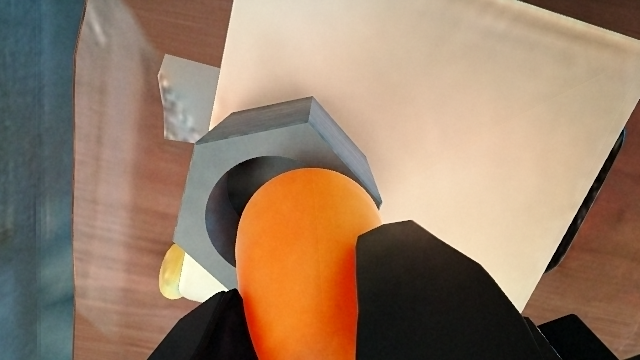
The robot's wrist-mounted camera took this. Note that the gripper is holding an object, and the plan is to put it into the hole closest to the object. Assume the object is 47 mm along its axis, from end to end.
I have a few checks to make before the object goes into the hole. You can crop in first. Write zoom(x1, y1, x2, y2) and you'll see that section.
zoom(130, 0, 490, 360)
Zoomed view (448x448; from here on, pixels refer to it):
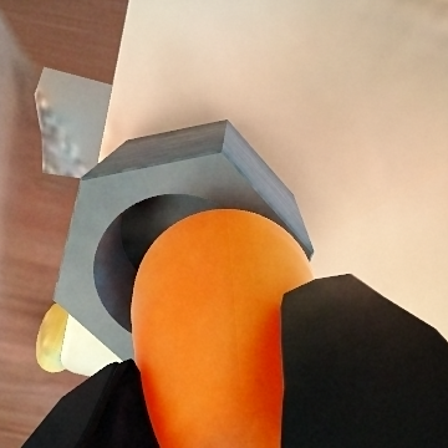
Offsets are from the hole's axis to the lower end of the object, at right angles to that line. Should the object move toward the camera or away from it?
away
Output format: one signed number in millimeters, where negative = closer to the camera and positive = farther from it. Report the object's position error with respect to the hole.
-1.7
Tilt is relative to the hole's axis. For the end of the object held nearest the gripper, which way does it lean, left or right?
right
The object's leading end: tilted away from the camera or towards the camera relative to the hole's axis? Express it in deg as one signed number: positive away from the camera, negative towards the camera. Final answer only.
-4.2
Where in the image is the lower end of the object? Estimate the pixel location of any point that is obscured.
(226, 288)
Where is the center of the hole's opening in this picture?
(180, 277)
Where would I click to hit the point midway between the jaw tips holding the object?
(231, 377)
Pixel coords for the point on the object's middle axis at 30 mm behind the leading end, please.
(236, 396)
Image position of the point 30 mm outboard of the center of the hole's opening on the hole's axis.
(159, 360)
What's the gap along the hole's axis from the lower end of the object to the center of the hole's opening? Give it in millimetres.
5.6 mm
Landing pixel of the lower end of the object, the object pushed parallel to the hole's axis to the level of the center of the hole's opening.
(226, 277)
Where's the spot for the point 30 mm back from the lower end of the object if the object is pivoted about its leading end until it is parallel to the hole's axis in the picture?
(220, 382)
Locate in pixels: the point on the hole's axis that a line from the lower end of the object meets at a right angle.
(177, 289)
